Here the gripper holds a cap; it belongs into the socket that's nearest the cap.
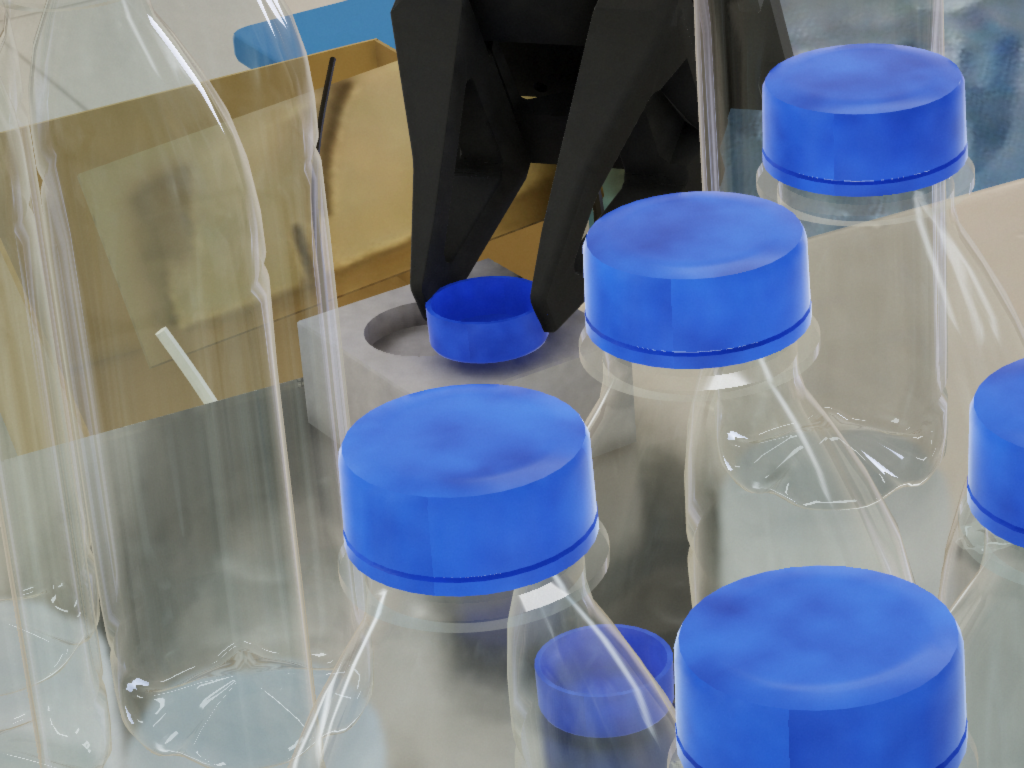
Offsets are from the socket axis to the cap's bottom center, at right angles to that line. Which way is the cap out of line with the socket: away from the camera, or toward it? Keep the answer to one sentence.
It is out of line toward the camera.

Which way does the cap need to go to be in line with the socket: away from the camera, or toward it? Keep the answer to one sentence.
It needs to go away from the camera.

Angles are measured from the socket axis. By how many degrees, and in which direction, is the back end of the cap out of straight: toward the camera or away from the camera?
1.8°, away from the camera

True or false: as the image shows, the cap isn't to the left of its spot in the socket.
True

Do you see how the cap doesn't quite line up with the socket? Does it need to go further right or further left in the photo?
It needs to go further left.

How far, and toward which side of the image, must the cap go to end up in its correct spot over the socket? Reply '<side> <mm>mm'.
left 14.9mm
